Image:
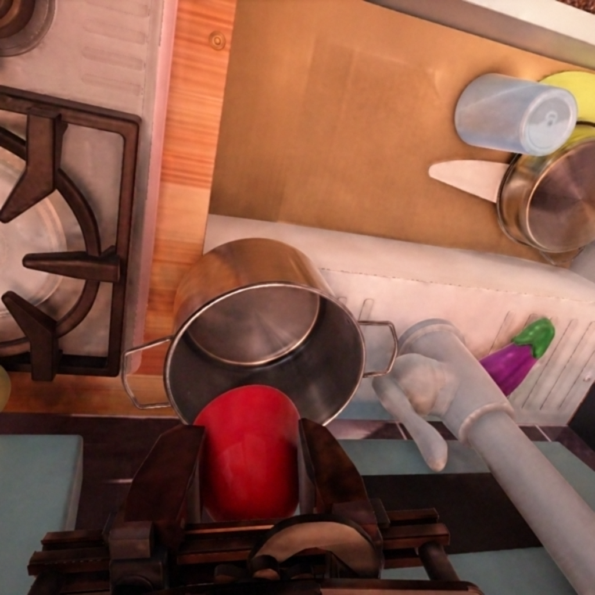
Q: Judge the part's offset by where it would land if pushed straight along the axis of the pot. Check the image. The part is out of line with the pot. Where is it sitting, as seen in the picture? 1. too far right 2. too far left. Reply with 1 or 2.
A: 2

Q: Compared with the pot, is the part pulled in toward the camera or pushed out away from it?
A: Pulled in
